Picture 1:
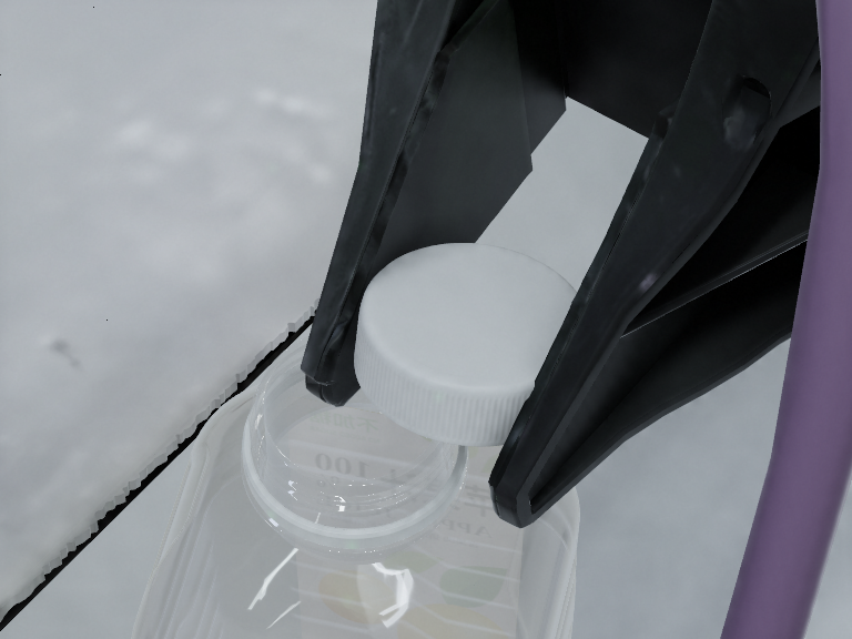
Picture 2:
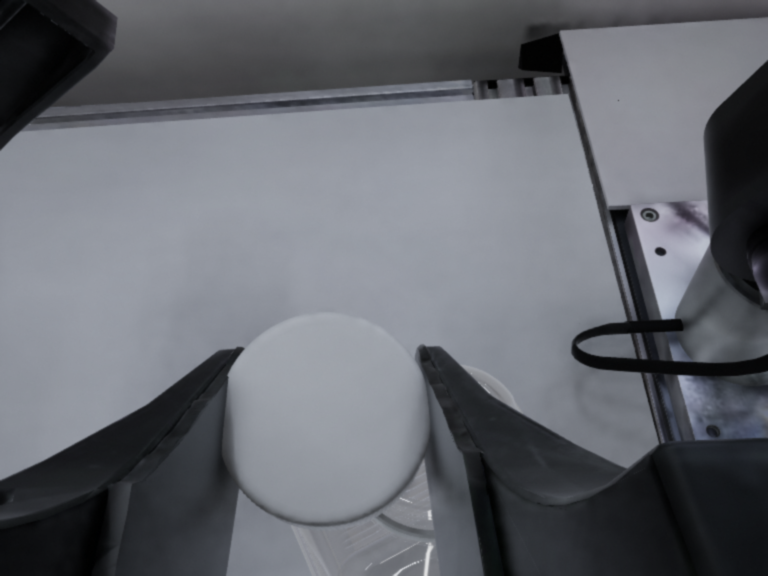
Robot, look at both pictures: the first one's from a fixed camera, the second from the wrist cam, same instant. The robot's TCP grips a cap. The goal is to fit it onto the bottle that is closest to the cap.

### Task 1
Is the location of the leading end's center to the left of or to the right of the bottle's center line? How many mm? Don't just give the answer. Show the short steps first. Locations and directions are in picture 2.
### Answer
Leading end at [328, 424], bottle at [430, 429]
Gap along the axis ≈ 21.2 mm
Pushed straight on, it lands at [340, 463]
Its miss has a component of 94.3 px left
Scale that way ≈ 4.51 px/mm
Offset = 94.3 / 4.51 = 20.9 mm
Answer: 20.9 mm left
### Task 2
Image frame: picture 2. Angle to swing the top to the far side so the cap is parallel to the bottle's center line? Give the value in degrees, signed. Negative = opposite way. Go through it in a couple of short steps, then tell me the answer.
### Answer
Leading end at [328, 424]
10 mm back along its center line: [324, 414]
If it were straight, that would be at [321, 402]
The difference has a component of 11.8 px to the near side
At about 5.01 px/mm, that's 11.8 / 5.01 = 2.4 mm
Its top leans asin(2.4 / 10) = 14° that way, so its leading end points to the far side
Answer: 14
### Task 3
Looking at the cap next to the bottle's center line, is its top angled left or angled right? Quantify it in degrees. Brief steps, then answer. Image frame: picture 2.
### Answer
Leading end at [328, 424]
10 mm back along its center line: [324, 414]
If it were straight, that would be at [321, 402]
The difference has a component of 2.3 px right
At about 5.5 px/mm, that's 2.3 / 5.5 = 0.4 mm
Its top leans asin(0.4 / 10) = 2° that way, so its leading end points left
Answer: 2° right
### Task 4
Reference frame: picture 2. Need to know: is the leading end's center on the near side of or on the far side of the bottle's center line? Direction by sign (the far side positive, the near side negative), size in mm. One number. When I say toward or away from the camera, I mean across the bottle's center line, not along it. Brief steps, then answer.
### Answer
Picture 2: leading end at [328, 424], bottle at [430, 429]
Picture 1: leading end at [468, 368], bottle at [353, 404]
Let g be the gap along the axis, d the offset away from picture 2's camera, and s the offset to the right in picture 2
s ≈ -20.9 mm
In picture 2 it looks 1.2 mm out along the axis: 0.39 g + 0.91 d + 0.15 s = 1.2
In picture 1 it looks 5.5 mm out along the axis: 0.57 g - 0.69 d + 0.45 s = 5.5
Solving: g = 21.0 mm, d = -4.2 mm
Answer: -4.2
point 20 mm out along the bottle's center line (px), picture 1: [351, 338]
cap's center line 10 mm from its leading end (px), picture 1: [474, 323]
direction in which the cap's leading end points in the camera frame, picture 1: [-0.09, 0.76, 0.65]
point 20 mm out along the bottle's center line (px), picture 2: [429, 390]
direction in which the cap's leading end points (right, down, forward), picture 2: [-0.02, 0.36, 0.93]
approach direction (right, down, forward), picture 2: [0.06, 0.56, 0.82]
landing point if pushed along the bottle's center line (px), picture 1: [467, 438]
